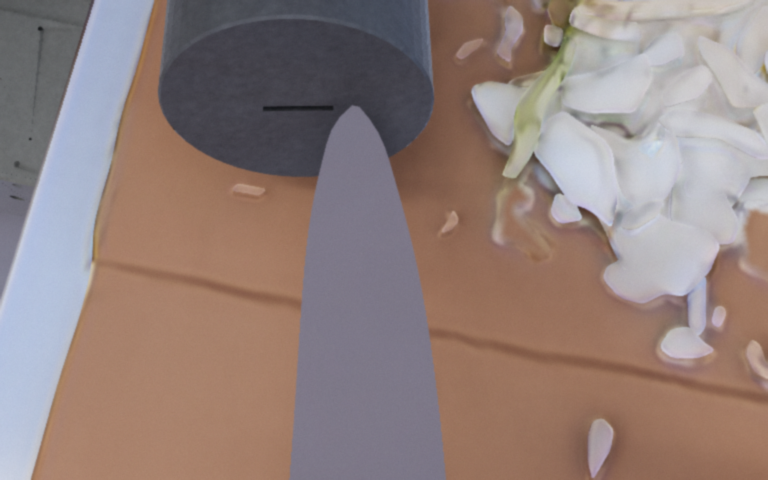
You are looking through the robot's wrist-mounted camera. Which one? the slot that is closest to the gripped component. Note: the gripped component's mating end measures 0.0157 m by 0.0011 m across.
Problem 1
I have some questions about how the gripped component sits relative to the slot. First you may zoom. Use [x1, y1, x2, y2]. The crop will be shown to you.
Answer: [230, 0, 570, 340]
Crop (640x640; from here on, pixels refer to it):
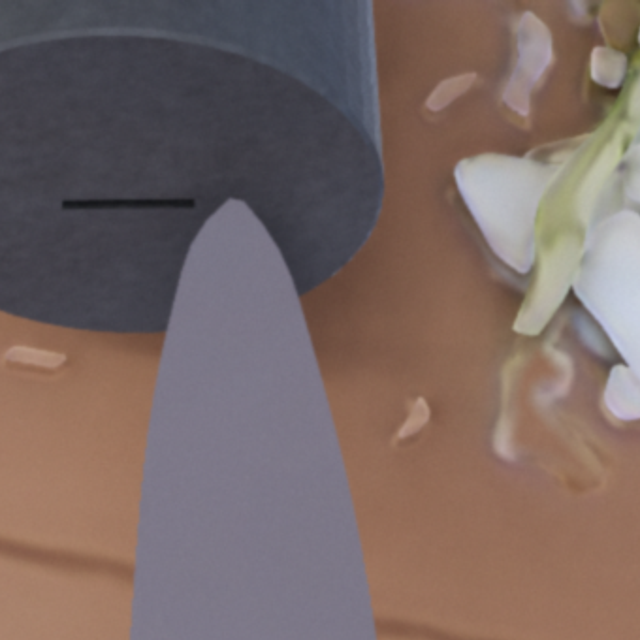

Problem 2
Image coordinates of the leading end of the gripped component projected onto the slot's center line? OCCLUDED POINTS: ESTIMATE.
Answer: (127, 245)

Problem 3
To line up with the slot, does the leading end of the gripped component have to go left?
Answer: yes

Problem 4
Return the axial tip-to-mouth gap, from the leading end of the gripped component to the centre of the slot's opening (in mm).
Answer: 6.2 mm

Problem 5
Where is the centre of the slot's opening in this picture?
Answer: (127, 204)

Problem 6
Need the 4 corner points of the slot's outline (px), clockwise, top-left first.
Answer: (59, 200), (194, 198), (194, 207), (61, 209)

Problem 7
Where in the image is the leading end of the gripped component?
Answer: (234, 201)

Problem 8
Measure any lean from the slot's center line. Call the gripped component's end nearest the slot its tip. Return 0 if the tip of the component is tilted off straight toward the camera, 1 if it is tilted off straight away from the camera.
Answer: 1

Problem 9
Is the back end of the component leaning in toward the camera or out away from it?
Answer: toward

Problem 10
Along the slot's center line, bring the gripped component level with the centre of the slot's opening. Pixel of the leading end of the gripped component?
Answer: (233, 159)

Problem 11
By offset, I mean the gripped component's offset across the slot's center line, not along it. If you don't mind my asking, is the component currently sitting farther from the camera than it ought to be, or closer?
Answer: closer

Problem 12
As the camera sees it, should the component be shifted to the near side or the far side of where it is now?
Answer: the far side

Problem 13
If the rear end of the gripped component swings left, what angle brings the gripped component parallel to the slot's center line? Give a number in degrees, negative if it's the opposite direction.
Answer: 0

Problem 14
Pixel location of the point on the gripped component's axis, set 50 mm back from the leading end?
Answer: (242, 496)
